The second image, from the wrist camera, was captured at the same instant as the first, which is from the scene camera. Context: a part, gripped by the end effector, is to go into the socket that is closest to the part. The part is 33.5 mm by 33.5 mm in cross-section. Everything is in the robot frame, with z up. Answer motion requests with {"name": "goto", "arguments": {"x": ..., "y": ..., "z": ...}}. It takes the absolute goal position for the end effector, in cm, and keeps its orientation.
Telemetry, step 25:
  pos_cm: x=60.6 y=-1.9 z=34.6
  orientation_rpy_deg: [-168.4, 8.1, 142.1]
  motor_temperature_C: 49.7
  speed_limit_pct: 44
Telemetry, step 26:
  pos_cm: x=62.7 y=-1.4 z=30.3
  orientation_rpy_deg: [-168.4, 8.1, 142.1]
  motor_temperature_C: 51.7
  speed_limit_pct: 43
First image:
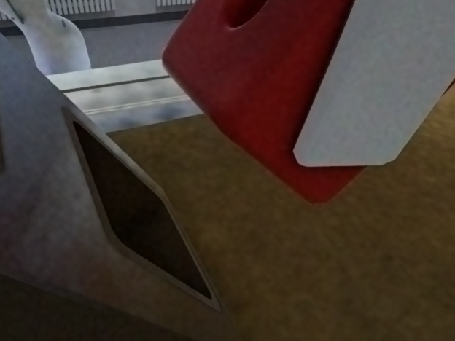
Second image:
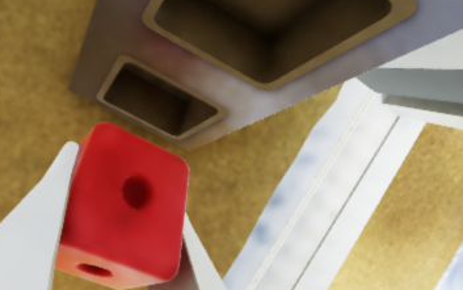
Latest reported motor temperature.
51.7 C
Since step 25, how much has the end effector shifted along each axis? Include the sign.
x=2.1 y=0.5 z=-4.3
